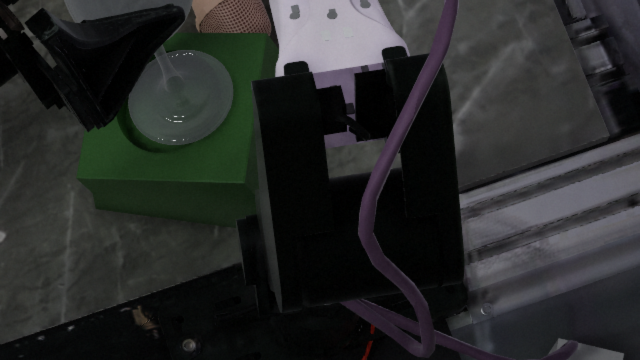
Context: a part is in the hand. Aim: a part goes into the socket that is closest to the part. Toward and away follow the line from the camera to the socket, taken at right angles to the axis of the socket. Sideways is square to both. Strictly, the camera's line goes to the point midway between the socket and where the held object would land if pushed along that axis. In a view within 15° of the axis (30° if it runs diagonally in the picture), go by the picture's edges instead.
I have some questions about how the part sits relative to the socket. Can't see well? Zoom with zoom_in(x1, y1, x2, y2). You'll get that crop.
zoom_in(60, 0, 300, 240)
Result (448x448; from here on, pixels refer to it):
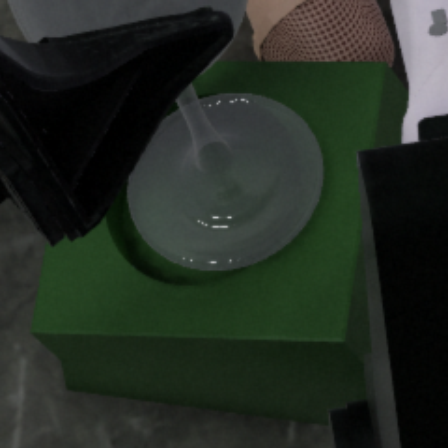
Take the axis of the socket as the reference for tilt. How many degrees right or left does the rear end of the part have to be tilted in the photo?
9° left.
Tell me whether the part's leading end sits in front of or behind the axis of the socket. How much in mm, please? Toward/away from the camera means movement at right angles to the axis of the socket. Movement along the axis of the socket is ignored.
in front, 10.1 mm
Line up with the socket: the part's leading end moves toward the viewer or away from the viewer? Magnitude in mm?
away, 10.1 mm
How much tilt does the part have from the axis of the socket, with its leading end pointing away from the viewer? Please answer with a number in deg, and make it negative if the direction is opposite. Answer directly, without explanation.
-1
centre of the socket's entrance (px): (201, 188)
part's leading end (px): (226, 184)
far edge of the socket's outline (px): (143, 122)
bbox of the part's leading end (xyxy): [130, 98, 323, 272]
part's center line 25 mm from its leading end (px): (210, 149)
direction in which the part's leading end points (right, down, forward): [0.17, 0.45, 0.88]
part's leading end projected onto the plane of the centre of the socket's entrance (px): (234, 193)
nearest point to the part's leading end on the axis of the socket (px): (193, 180)
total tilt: 9°
